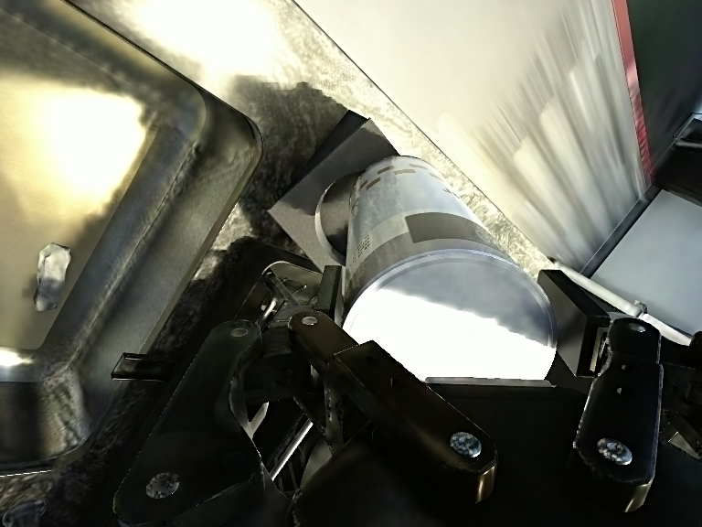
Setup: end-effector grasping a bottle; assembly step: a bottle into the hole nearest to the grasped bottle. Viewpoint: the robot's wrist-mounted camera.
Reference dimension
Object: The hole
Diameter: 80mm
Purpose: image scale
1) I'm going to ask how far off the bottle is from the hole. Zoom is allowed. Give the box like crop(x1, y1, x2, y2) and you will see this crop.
crop(200, 50, 570, 420)
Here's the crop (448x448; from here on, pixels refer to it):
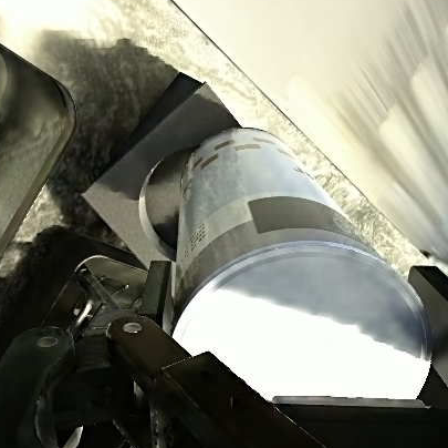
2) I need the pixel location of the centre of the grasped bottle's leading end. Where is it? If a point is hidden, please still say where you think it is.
(241, 189)
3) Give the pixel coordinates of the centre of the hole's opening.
(199, 209)
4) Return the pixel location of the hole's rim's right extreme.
(260, 209)
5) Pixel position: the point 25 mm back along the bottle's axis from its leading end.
(245, 202)
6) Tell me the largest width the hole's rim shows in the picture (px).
122 px
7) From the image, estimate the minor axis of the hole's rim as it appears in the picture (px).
120 px
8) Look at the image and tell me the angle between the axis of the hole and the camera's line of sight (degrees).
11°
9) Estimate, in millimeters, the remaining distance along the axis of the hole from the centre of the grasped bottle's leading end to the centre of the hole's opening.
Hard to tell from nearly end-on: roughly 0 to 23 mm. A look from the side would settle it.
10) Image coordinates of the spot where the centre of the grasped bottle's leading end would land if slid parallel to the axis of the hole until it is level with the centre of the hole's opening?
(240, 185)
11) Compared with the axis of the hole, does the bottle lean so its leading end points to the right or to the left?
left
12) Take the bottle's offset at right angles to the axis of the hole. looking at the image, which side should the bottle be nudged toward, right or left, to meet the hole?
left
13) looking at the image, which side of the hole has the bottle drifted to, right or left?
right
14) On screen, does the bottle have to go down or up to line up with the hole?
Down
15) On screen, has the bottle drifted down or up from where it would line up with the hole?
Up
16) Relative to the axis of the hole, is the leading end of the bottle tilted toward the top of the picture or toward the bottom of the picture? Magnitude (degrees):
up, 8°
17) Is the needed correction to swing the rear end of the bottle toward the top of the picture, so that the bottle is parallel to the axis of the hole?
yes
